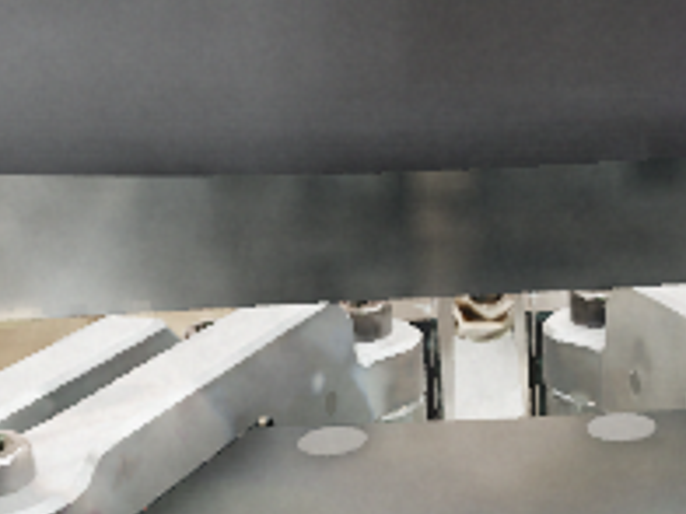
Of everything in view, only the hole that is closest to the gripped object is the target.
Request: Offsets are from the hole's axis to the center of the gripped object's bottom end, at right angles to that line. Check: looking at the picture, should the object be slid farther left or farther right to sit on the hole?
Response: Farther right
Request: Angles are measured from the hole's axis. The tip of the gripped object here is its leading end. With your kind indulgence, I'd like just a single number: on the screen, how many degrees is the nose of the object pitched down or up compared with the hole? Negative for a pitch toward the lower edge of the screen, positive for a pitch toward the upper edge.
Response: +13°
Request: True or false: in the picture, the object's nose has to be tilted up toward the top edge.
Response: False
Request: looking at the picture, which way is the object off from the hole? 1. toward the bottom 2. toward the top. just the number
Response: 2
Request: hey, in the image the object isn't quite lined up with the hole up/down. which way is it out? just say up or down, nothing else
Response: up
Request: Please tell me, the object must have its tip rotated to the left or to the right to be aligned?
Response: To the left.
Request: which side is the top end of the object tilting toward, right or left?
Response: left
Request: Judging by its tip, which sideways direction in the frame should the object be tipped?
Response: Left
